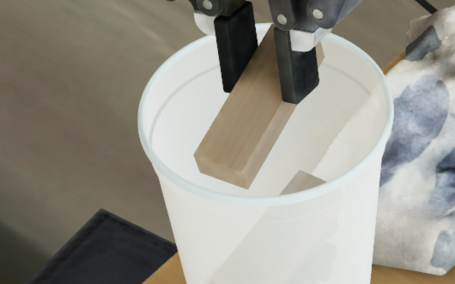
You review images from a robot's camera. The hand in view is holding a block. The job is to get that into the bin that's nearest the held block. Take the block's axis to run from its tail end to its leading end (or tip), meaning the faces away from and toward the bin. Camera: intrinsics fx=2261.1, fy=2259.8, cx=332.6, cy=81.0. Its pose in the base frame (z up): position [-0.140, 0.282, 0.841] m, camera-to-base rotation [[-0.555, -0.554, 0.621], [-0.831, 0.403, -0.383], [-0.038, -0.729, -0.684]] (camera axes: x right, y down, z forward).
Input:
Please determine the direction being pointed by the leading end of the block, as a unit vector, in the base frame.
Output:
[0.11, -0.21, -0.97]
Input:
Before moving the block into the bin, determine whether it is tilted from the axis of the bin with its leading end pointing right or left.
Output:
right
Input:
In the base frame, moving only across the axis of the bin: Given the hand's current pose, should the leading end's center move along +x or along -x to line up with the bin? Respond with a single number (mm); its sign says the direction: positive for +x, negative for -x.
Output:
14.1
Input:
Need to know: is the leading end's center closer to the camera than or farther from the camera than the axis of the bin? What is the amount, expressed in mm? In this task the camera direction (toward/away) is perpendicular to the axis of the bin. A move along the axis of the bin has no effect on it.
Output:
closer, 16.8 mm
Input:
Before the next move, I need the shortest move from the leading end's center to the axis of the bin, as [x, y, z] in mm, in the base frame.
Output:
[14.1, -9.2, 0.0]
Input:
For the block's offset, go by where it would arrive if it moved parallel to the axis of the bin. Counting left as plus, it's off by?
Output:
1.2 mm
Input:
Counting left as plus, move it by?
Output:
-1.2 mm
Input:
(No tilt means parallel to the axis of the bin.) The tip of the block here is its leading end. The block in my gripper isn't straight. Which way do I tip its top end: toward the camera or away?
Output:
Away from the camera.
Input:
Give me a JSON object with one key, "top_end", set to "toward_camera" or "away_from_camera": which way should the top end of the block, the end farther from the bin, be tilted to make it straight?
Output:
{"top_end": "away_from_camera"}
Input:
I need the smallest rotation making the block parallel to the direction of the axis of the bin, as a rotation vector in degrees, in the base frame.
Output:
[12, 7, 0]
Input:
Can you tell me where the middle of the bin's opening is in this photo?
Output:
(265, 108)
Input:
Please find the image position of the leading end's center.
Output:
(263, 114)
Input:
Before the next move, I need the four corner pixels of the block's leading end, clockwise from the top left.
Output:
(277, 41), (325, 57), (248, 190), (199, 173)
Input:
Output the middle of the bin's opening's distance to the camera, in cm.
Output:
102.2 cm
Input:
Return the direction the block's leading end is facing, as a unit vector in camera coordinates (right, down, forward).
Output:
[0.15, 0.56, 0.82]
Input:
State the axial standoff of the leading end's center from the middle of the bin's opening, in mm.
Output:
12.4 mm
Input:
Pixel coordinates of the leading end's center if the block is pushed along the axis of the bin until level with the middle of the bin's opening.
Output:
(264, 134)
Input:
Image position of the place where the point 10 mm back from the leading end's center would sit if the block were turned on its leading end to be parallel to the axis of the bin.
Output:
(261, 98)
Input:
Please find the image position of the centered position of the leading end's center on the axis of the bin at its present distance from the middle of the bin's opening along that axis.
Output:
(263, 88)
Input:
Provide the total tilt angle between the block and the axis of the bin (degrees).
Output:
14.0°
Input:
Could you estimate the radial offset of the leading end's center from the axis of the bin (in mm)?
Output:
16.8 mm
